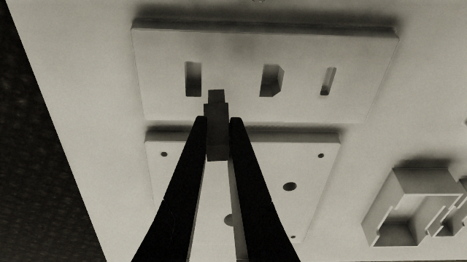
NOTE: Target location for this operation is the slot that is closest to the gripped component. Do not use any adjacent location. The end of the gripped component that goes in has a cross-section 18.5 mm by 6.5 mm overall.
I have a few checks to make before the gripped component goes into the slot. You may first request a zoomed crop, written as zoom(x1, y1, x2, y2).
zoom(140, 0, 300, 160)
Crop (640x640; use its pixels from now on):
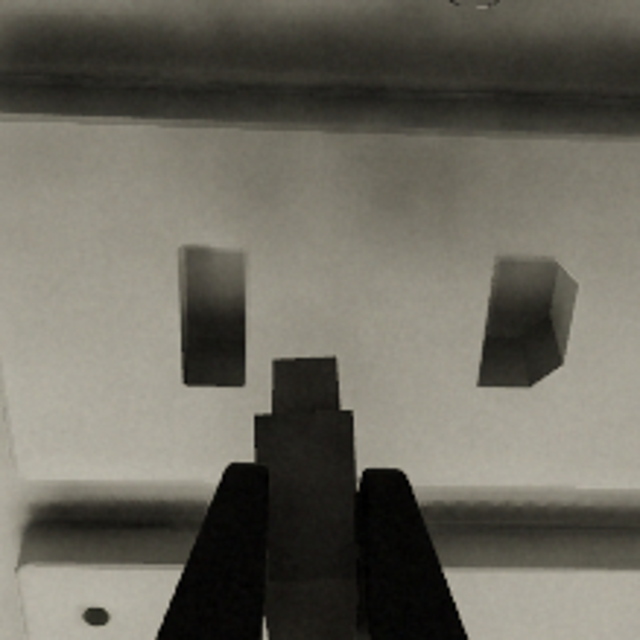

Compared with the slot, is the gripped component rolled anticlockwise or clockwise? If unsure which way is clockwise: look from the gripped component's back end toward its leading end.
Anticlockwise

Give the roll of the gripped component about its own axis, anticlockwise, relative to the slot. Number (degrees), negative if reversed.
6

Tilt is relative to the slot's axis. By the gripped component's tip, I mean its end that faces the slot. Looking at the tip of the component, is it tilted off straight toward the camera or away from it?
Toward

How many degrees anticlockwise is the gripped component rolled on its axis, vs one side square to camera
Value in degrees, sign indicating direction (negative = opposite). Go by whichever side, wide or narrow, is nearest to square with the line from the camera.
4

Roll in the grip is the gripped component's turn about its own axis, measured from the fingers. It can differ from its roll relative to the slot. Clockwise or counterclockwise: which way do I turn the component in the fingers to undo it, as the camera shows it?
clockwise

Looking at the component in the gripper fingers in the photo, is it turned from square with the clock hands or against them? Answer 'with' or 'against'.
against

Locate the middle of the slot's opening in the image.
(213, 319)

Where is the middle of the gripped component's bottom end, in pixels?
(311, 423)

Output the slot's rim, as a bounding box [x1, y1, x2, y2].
[177, 245, 246, 387]

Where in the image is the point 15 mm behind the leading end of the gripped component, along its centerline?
(311, 527)

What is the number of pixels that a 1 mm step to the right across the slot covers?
8.6

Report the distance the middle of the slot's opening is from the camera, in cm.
16.3 cm

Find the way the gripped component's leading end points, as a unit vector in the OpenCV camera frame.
[-0.03, -0.74, 0.67]

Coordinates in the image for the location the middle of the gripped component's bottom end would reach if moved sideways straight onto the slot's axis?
(206, 423)

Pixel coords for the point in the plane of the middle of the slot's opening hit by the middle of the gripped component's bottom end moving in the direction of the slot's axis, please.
(308, 319)

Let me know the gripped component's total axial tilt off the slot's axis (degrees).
6 degrees
